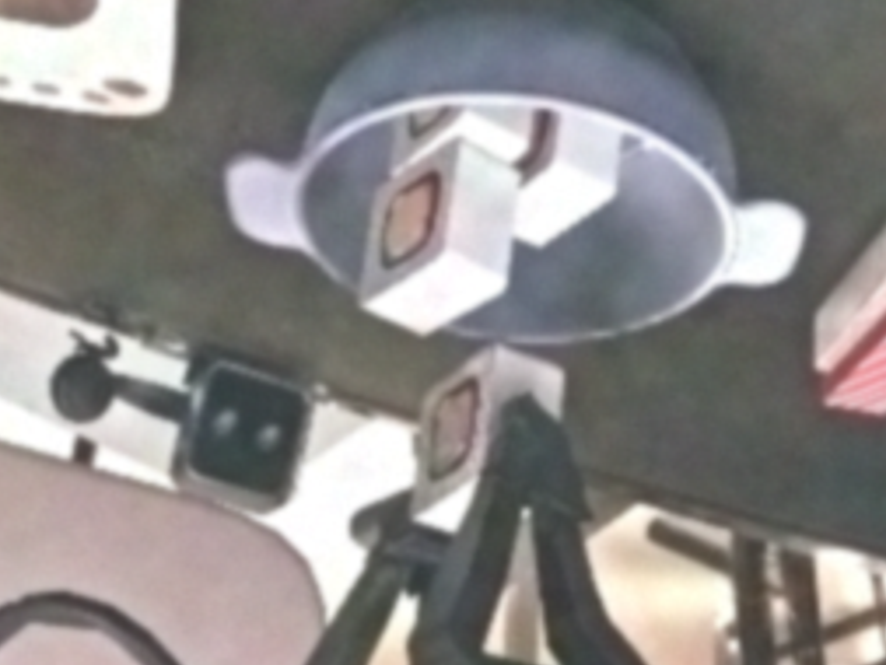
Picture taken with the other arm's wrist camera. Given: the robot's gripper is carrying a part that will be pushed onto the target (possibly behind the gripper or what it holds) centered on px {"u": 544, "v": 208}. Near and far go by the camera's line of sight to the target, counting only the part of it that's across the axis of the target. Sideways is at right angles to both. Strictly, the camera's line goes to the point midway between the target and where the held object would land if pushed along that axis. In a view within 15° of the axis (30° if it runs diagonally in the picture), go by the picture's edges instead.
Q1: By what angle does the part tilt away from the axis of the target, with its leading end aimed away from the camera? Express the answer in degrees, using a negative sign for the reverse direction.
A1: +0.4
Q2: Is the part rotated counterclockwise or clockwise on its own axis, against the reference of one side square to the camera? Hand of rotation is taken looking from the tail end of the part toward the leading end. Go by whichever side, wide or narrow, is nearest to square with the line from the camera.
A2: Clockwise
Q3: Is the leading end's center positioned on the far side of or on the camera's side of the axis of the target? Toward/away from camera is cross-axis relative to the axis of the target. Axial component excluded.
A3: Far side
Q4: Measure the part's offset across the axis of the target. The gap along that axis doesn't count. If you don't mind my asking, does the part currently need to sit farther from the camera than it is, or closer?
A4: closer
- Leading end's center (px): [493, 377]
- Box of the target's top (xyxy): [476, 165, 615, 249]
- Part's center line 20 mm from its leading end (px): [486, 447]
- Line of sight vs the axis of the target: 57.2 degrees
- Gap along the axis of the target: 48.6 mm
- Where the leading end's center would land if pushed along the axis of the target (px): [510, 217]
